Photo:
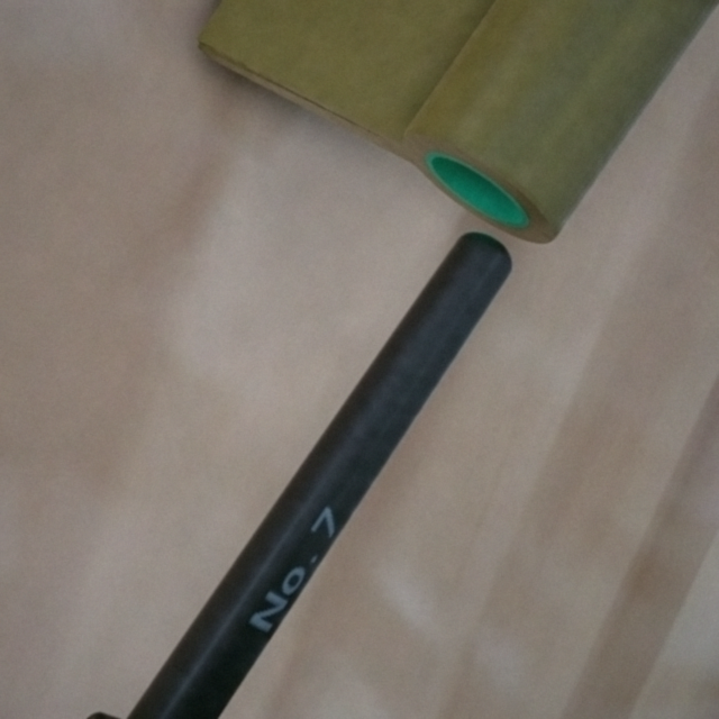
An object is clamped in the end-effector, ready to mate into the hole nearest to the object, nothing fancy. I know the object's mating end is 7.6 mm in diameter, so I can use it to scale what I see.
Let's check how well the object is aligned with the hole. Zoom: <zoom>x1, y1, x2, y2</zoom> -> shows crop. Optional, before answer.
<zoom>290, 90, 690, 490</zoom>
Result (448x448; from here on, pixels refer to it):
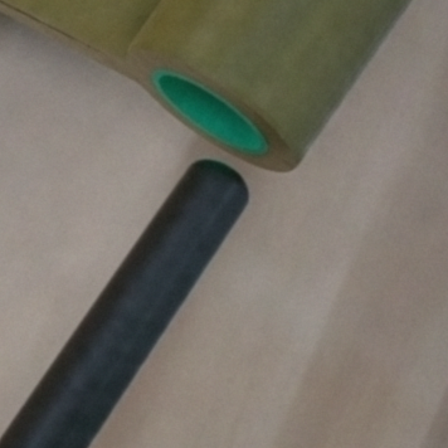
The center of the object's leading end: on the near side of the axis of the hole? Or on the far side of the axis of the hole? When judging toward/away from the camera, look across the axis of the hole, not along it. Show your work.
Leading end at (228, 169), hole at (209, 113)
Gap along the axis ≈ 3.2 mm
Pushed straight in, it lands at (246, 143)
Its miss has a component of 3.5 px to the far side
Scale that way ≈ 2.61 px/mm
Offset = 3.5 / 2.61 = 1.3 mm
=> Far side
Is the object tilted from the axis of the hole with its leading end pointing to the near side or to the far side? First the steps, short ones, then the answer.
If it were straight, the object would be seen about 77° from end-on
It's seen about 69° from end-on
Its rear end leans 77 - 69 = 8° to the near side, so its leading end points to the far side
=> Far side
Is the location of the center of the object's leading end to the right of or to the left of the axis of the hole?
Right
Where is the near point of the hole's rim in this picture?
(217, 98)
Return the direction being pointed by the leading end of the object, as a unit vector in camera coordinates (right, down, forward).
[0.56, -0.82, 0.14]
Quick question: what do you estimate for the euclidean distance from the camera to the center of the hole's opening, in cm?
9.0 cm
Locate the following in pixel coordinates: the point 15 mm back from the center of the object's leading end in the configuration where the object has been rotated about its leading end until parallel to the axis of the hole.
(143, 292)
